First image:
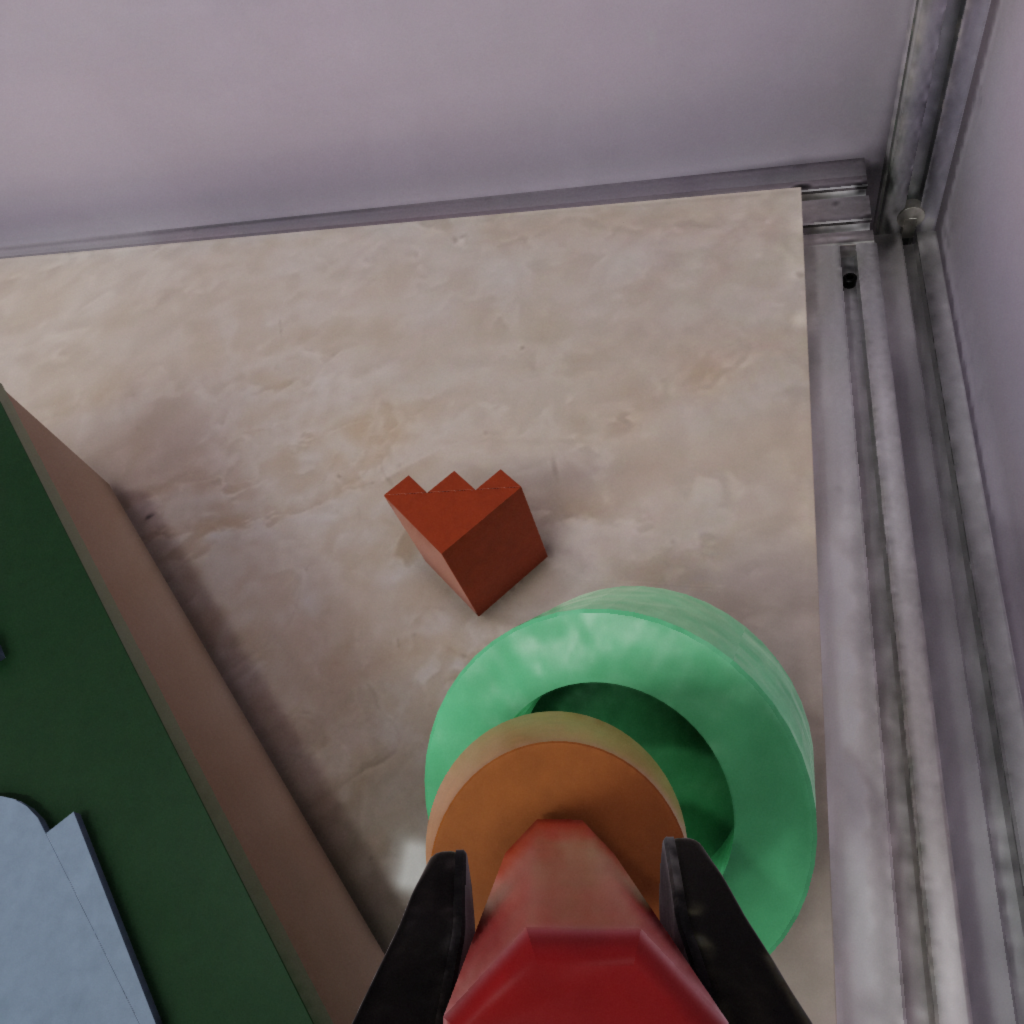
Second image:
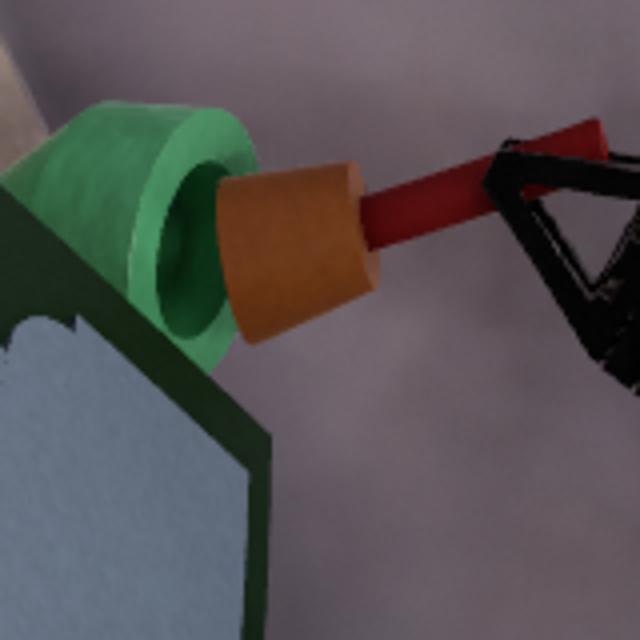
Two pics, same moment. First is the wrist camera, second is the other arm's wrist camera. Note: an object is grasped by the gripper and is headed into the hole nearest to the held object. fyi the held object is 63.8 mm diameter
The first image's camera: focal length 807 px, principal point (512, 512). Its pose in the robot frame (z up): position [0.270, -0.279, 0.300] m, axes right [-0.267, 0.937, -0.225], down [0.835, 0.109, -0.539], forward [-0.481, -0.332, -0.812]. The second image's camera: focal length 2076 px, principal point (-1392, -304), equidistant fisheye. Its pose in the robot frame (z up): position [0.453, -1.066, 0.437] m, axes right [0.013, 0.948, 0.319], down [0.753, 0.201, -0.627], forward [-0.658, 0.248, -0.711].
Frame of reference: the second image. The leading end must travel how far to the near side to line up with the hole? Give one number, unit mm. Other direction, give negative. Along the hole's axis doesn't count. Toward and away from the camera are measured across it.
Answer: -6.4

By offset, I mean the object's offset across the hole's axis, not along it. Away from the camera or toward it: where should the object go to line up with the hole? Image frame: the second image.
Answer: Away from it

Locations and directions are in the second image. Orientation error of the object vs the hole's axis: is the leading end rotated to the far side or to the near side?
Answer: Near side

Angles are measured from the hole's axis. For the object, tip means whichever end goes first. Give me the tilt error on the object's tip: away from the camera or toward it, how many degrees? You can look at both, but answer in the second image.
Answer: Toward the camera, 15°

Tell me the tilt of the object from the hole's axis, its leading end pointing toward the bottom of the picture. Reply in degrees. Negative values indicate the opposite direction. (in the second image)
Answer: 20

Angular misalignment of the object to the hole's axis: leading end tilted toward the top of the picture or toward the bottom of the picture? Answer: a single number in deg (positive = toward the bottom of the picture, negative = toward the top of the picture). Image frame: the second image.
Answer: 20

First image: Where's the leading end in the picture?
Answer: (555, 845)

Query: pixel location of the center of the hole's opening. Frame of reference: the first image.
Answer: (604, 807)

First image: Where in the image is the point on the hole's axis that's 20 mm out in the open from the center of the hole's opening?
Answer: (585, 838)

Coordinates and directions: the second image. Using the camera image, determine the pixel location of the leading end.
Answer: (239, 261)

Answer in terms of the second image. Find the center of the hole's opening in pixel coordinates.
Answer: (200, 250)

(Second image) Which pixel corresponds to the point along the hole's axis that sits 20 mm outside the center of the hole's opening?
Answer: (242, 255)

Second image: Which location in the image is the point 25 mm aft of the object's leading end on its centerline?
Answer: (299, 244)

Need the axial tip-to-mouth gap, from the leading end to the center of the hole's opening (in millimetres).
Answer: 22.6

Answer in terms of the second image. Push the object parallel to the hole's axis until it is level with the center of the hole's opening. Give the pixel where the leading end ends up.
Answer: (191, 256)

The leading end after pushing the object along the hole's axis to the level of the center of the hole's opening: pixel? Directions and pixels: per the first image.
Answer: (579, 810)

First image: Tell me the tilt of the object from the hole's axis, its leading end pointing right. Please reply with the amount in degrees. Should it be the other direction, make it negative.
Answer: -16

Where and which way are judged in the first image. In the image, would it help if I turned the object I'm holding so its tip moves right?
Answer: Yes

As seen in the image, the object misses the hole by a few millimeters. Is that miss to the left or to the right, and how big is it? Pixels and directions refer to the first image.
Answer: To the left, 6.7 mm

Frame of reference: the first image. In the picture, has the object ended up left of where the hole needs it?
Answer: Yes
